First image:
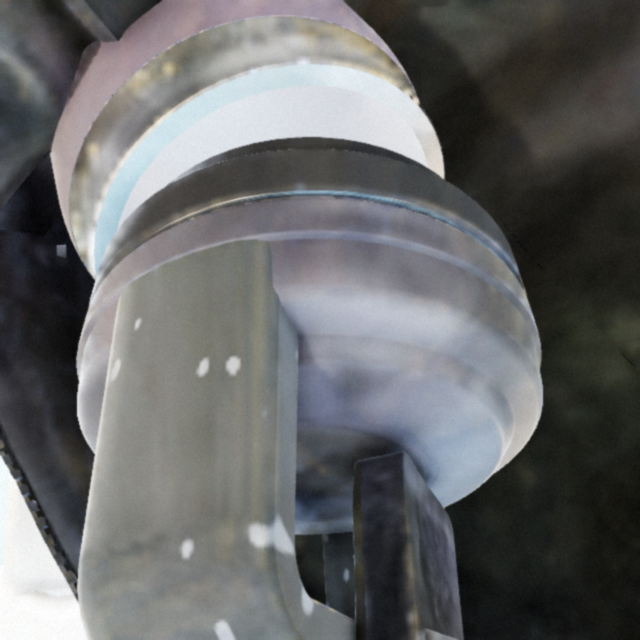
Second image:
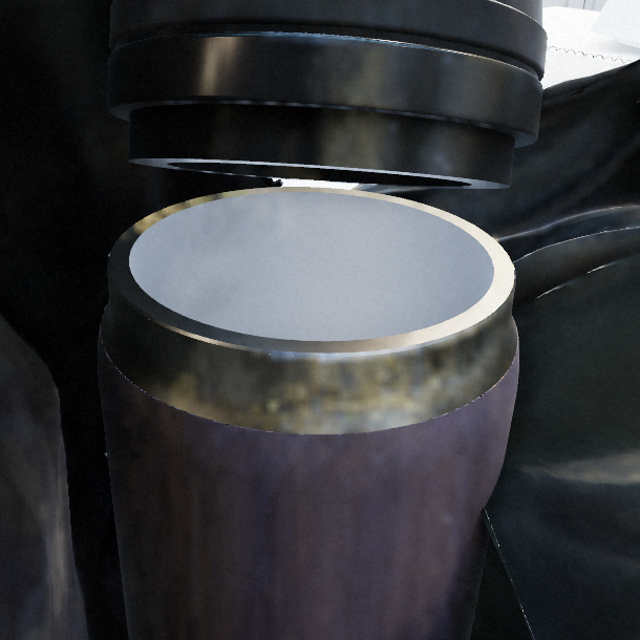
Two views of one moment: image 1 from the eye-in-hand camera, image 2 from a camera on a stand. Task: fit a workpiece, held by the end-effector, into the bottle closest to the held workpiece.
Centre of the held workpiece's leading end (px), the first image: (308, 288)
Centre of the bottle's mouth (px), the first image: (283, 242)
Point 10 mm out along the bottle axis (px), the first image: (300, 272)
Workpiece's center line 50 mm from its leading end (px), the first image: (315, 544)
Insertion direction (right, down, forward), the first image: [-0.38, -0.70, 0.60]
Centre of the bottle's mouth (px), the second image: (312, 252)
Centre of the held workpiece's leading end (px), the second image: (319, 175)
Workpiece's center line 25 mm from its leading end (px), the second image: (328, 35)
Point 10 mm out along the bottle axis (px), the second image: (314, 203)
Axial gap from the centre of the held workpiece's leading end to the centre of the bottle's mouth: 15 mm
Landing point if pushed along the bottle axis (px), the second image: (316, 252)
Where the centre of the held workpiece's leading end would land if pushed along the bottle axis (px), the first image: (282, 240)
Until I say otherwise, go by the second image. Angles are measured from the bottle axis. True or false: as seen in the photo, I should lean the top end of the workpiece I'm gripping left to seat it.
True
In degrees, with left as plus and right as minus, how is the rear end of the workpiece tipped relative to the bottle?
-2°
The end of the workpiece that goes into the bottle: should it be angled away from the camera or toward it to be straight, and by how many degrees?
Away from the camera, 20°
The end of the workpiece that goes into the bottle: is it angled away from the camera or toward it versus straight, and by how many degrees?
Toward the camera, 20°
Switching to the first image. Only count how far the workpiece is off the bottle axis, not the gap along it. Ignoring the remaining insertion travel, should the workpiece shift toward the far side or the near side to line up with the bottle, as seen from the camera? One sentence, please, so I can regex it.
It should shift toward the far side.
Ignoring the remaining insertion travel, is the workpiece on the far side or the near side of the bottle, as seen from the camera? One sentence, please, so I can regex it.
It is on the near side.
